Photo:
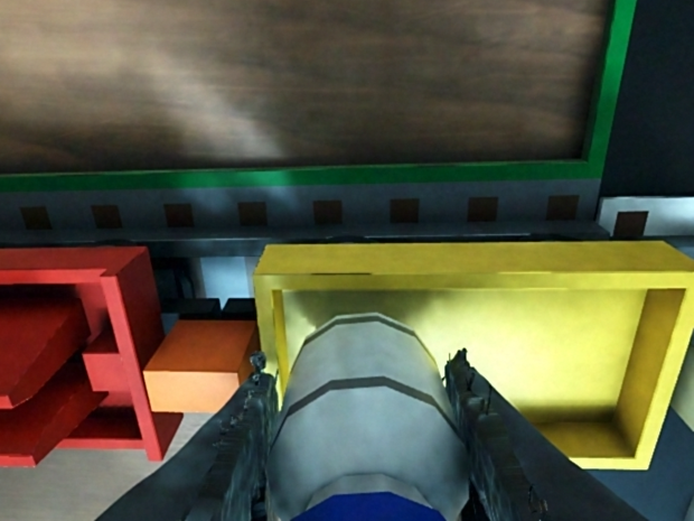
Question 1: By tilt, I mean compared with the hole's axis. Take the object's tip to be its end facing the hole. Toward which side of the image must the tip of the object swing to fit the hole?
Right
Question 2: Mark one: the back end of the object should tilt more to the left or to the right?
left
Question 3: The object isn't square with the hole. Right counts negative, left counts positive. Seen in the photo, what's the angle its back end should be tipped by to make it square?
2°
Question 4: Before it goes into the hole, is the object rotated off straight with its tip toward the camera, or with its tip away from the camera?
It's rotated with its tip away from the camera.
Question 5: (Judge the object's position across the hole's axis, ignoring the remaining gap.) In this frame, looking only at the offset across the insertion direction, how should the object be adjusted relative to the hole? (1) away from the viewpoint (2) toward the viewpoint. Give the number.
1
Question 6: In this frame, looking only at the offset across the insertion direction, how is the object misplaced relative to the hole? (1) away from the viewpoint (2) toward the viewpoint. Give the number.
2
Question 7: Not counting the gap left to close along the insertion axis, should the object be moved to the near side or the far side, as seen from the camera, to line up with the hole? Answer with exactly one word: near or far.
far
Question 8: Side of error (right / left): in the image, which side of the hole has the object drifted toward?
Left
